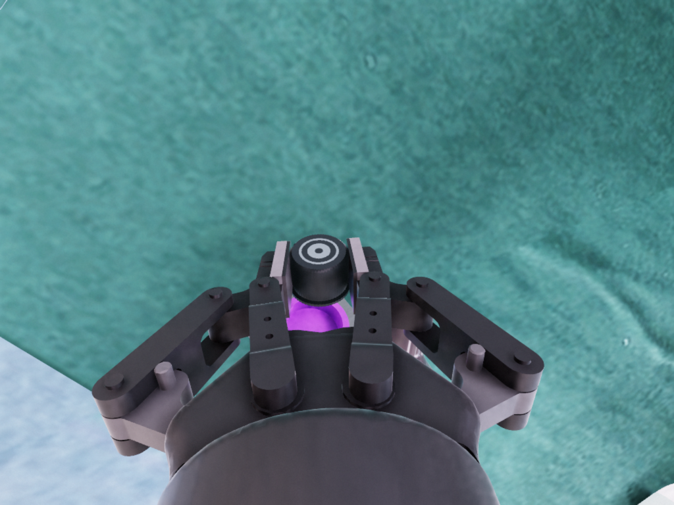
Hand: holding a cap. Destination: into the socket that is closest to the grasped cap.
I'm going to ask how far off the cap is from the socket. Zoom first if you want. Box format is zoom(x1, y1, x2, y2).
zoom(230, 220, 410, 400)
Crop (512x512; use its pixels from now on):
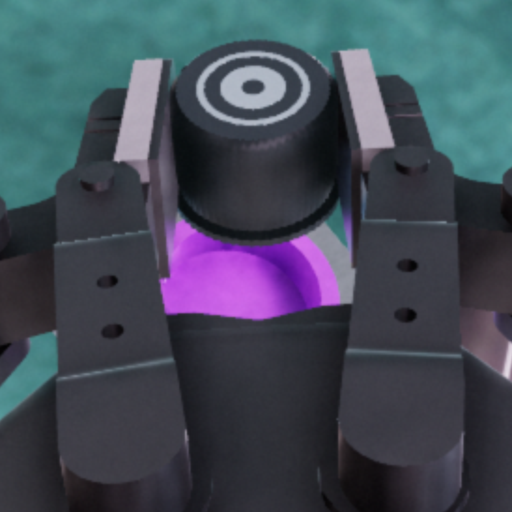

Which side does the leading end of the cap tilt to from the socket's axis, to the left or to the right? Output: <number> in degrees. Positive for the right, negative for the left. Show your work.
Leading end at (256, 180)
20 mm back along its center line: (253, 96)
If it were straight, that would be at (280, 106)
The difference has a component of 29.2 px to the left
At about 5.94 px/mm, that's 29.2 / 5.94 = 4.9 mm
Its back end leans asin(4.9 / 20) = 14° that way, so its leading end points to the right
Final answer: 14

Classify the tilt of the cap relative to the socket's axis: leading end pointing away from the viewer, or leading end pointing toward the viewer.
Toward

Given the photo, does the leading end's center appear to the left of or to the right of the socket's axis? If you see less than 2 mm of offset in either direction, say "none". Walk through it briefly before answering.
Leading end at (256, 180), socket at (243, 288)
Gap along the axis ≈ 35.5 mm
Pushed straight in, it lands at (222, 288)
Its miss has a component of 20.0 px to the left
Scale that way ≈ 4.91 px/mm
Offset = 20.0 / 4.91 = 4.1 mm
Final answer: Left
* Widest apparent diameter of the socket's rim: 160 px
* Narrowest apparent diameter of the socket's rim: 134 px
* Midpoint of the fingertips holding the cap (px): (254, 118)
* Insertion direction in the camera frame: [-0.23, 0.67, 0.70]
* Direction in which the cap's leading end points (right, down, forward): [0.00, 0.76, 0.65]
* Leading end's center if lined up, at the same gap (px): (280, 181)
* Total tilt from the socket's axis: 14°
